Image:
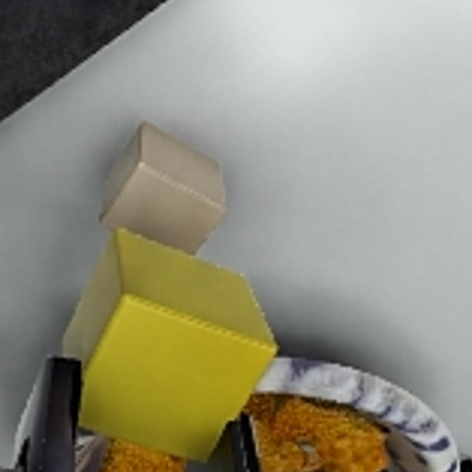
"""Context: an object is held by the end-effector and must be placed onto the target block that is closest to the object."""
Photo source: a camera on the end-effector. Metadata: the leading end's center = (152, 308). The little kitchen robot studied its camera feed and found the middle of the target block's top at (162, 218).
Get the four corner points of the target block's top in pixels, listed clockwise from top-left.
(138, 161), (228, 211), (184, 271), (97, 225)

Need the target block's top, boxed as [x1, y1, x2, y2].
[97, 161, 228, 271]

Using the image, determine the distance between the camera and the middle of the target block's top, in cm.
19.0 cm

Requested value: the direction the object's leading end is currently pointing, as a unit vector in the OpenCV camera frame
[-0.14, -0.26, 0.95]

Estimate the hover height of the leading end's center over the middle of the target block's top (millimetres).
42.4 mm

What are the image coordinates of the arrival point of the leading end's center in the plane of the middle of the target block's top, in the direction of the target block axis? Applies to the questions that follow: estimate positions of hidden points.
(162, 211)

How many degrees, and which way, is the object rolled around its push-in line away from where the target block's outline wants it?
6° counterclockwise.

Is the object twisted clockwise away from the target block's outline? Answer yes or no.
No

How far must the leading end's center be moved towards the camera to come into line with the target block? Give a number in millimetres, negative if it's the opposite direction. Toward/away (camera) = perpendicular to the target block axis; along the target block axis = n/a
-2.2

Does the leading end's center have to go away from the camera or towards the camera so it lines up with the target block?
away

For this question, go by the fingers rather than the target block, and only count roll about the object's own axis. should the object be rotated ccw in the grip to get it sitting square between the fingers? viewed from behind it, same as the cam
yes

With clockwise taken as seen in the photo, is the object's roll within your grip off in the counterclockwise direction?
No

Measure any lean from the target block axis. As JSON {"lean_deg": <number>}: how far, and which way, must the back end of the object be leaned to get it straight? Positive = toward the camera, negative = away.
{"lean_deg": -7}

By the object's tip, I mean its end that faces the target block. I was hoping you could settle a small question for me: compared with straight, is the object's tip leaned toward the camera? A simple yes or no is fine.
No

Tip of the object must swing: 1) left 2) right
2

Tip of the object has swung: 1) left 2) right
1

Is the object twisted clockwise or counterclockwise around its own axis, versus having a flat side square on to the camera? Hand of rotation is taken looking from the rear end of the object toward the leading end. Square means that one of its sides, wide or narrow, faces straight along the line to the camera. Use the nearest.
clockwise

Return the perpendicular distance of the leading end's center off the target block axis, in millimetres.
2.2 mm
